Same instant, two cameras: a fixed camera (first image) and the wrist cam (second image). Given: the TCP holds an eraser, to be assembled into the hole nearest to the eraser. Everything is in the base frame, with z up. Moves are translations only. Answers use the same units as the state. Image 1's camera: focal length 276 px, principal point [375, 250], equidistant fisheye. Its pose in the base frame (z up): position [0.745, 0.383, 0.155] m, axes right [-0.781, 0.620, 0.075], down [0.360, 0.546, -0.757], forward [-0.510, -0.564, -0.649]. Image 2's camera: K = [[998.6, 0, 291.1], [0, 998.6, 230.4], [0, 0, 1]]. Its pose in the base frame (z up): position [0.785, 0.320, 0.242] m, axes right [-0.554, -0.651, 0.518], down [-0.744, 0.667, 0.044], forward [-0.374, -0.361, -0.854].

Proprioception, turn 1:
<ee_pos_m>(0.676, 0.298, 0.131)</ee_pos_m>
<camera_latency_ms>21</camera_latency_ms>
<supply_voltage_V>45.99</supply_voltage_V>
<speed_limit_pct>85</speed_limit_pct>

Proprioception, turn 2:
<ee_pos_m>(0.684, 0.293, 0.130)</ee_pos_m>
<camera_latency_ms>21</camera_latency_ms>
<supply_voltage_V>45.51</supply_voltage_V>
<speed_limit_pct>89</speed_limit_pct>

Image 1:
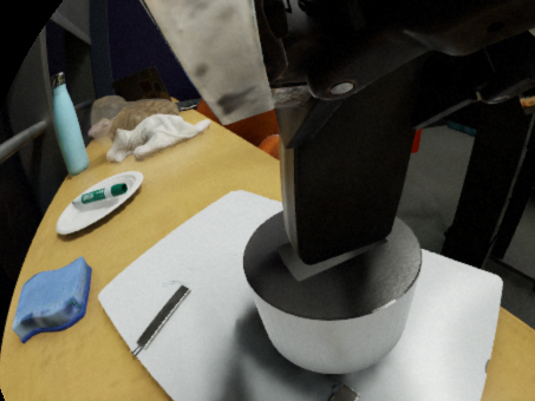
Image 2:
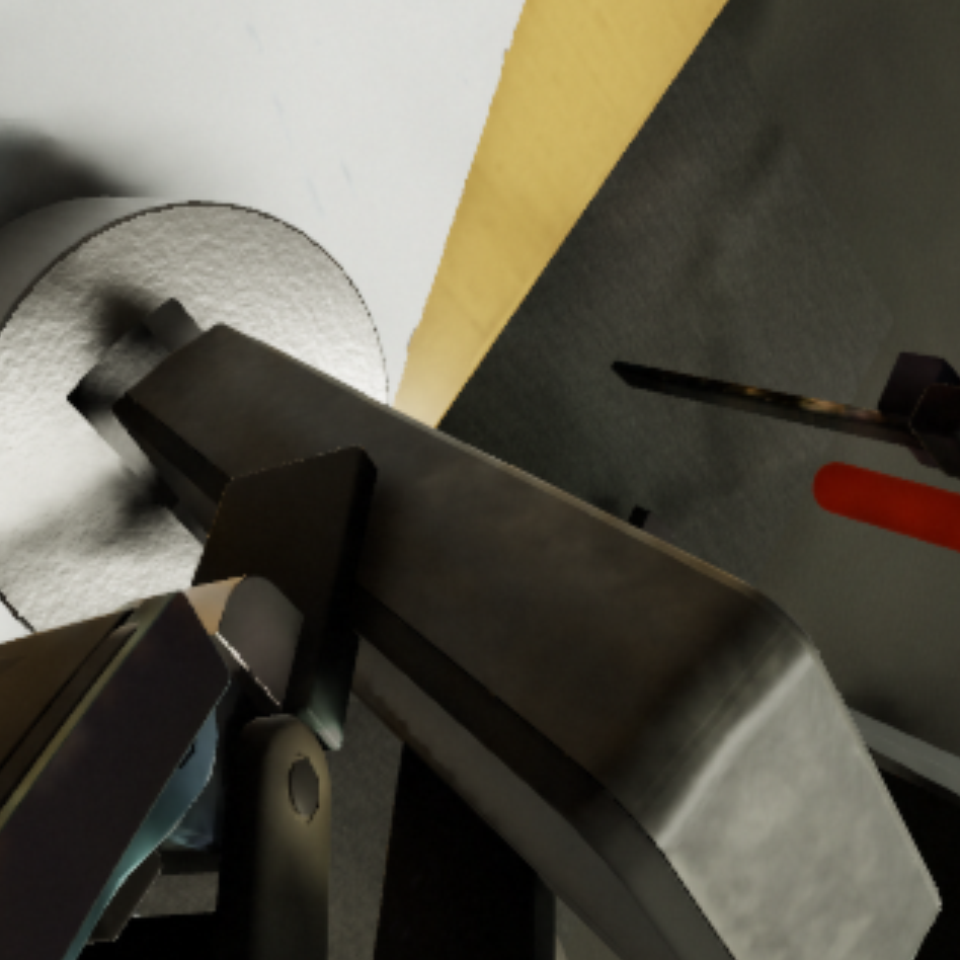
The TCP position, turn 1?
(0.676, 0.298, 0.131)
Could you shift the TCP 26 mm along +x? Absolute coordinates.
(0.710, 0.293, 0.130)
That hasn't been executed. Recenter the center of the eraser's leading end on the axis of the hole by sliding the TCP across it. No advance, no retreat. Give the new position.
(0.689, 0.294, 0.130)
